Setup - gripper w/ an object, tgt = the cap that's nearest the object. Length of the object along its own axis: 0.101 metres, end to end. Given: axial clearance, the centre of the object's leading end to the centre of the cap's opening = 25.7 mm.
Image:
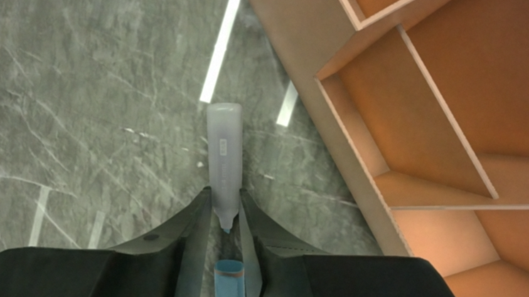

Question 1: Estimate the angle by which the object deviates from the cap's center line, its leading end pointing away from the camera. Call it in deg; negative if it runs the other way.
15.8

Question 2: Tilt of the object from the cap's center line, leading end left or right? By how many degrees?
Left, 1.0°

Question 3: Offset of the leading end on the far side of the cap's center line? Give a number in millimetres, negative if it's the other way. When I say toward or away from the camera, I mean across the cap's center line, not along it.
2

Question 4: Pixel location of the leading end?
x=227, y=232

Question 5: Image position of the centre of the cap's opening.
x=229, y=266

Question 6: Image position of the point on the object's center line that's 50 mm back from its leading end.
x=226, y=176

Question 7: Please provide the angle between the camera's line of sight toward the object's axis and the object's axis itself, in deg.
47.4°

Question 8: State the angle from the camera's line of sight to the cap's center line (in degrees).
55.7°

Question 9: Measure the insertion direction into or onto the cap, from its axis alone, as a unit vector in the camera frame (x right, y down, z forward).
[0.04, 1.00, 0.03]

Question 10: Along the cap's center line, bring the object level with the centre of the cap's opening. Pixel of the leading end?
x=228, y=264
